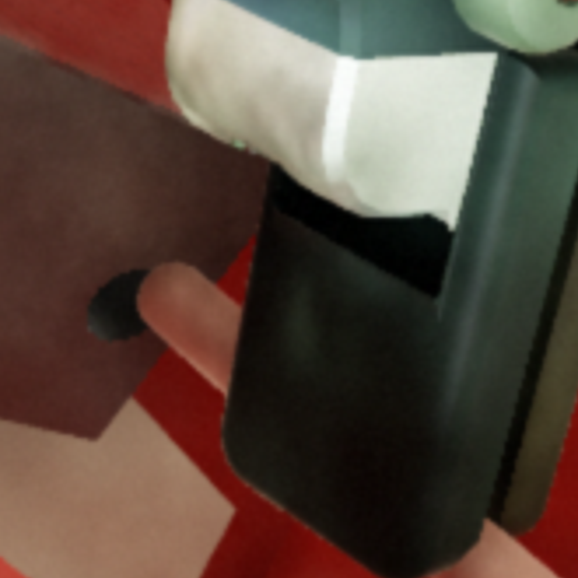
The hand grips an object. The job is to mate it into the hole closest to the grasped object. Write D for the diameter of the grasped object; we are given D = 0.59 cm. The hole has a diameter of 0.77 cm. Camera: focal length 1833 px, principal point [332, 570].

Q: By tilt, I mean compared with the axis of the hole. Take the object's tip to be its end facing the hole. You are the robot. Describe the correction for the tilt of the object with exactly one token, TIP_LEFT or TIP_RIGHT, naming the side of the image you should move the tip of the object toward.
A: TIP_RIGHT
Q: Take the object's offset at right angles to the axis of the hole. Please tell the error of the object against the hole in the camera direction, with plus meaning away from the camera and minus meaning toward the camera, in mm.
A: -2.7 mm
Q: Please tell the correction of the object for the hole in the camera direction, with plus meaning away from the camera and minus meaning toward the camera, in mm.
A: +2.7 mm
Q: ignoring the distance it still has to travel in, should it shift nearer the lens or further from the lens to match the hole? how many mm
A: further from the lens, 2.7 mm
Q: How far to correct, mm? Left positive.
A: 3.0 mm
